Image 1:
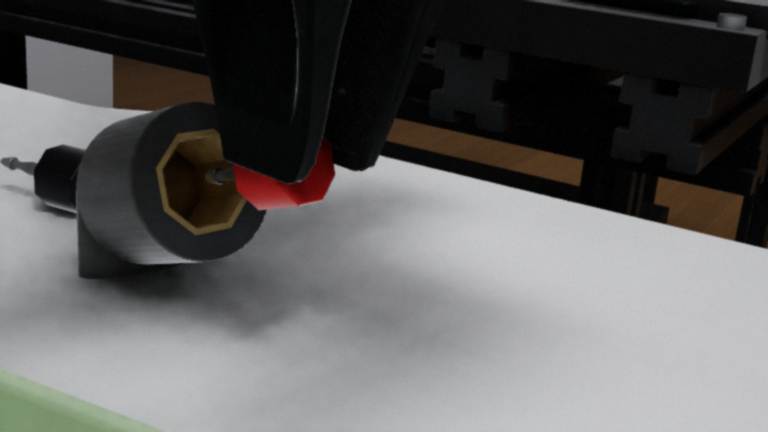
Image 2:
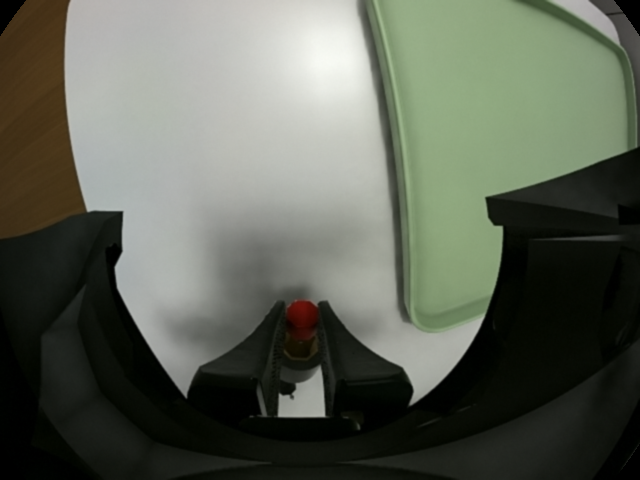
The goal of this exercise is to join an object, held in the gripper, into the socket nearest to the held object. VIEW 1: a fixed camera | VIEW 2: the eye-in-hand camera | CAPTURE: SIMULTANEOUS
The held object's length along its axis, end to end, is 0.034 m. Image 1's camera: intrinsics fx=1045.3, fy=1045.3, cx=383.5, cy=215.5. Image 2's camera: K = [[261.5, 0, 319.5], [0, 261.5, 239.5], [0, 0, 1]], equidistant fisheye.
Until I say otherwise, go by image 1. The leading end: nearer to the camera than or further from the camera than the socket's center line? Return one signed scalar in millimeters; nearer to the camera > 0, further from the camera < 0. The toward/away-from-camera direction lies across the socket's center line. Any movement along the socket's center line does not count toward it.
0.4
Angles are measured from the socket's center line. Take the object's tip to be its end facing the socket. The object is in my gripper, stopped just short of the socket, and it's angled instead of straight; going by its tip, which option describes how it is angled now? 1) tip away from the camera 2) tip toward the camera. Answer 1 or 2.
2
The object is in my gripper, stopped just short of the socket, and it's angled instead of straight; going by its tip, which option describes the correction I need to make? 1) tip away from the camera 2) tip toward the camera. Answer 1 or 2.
1
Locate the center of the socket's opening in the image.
(204, 181)
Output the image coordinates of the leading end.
(207, 177)
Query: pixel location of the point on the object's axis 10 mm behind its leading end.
(234, 173)
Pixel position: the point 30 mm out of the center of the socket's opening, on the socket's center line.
(277, 170)
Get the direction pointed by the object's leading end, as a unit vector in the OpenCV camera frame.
[-0.72, 0.06, 0.69]
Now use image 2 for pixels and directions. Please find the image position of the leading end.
(300, 341)
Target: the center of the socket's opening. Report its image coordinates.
(299, 342)
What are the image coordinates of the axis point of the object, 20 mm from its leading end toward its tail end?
(302, 326)
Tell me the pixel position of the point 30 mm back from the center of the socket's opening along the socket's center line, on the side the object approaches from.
(307, 319)
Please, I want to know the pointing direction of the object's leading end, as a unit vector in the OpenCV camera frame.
[-0.10, 0.74, 0.67]
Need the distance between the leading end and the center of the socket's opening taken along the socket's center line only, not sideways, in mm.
2.4
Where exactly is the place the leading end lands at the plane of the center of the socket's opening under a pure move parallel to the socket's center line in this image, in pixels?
(299, 343)
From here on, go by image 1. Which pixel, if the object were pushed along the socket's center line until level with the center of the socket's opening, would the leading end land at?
(202, 178)
